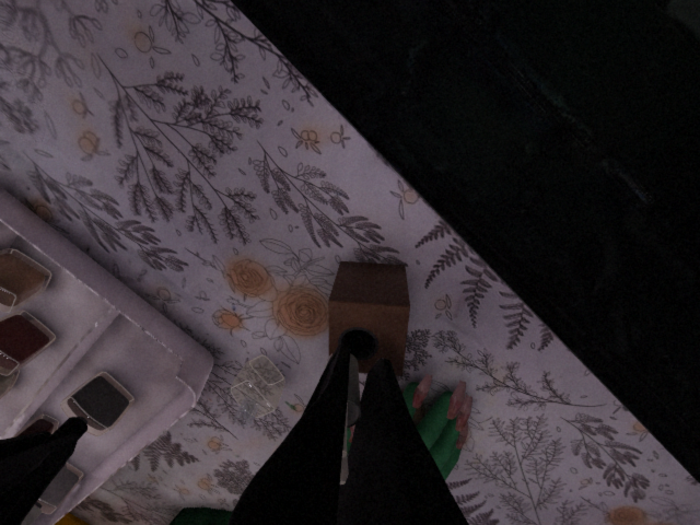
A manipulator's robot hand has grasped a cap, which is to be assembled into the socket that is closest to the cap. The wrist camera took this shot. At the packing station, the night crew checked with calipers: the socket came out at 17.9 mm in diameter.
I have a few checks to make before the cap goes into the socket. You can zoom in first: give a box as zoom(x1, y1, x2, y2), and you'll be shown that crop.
zoom(270, 270, 390, 390)
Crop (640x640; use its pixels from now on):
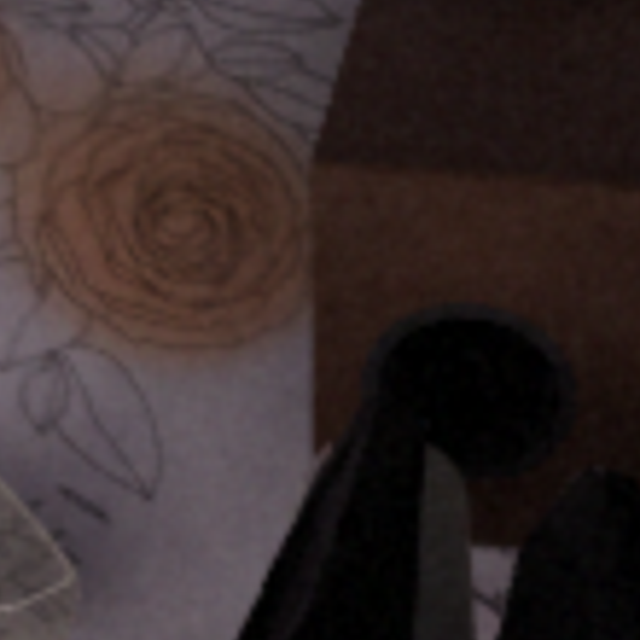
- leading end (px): (380, 497)
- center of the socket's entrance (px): (468, 394)
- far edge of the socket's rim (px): (457, 466)
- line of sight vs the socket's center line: 37°
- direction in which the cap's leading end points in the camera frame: [-0.02, -0.39, 0.92]
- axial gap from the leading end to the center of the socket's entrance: 15.8 mm
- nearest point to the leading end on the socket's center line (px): (455, 504)
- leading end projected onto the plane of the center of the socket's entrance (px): (399, 388)

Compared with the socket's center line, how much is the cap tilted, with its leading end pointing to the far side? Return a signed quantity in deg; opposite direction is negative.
2

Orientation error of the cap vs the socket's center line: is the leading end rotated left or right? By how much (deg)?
left, 7°

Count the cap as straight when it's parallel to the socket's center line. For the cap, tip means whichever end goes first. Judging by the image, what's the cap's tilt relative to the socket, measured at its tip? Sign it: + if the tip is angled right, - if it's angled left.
-7°

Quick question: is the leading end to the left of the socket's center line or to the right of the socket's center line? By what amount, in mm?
left, 6.7 mm
